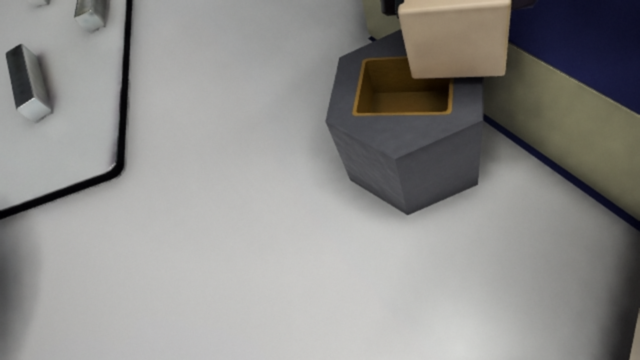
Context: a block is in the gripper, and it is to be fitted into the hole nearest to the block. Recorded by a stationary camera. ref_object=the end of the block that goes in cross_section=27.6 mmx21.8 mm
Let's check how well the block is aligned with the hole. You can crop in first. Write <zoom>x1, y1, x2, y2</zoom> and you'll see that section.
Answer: <zoom>260, 0, 580, 320</zoom>
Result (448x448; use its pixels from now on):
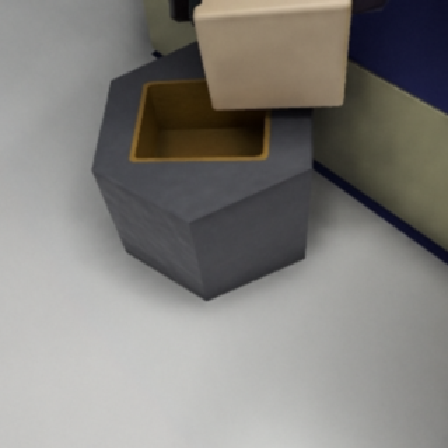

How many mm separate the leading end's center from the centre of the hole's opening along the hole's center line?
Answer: 5.9 mm

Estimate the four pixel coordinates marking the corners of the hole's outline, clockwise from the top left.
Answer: [147, 84], [267, 78], [263, 156], [134, 158]

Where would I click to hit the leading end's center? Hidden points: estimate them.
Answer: [278, 69]

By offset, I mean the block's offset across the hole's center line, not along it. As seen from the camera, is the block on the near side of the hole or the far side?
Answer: far

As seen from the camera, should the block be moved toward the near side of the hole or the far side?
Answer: near

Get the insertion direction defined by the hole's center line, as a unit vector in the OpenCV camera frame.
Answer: [0.26, 0.49, 0.83]

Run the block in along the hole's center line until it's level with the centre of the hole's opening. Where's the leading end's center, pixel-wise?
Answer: [278, 88]

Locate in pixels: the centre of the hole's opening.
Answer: [201, 118]

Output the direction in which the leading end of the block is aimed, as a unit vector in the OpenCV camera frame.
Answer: [0.28, 0.40, 0.87]

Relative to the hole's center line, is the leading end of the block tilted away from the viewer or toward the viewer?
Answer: away

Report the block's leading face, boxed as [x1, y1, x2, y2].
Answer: [212, 27, 344, 112]
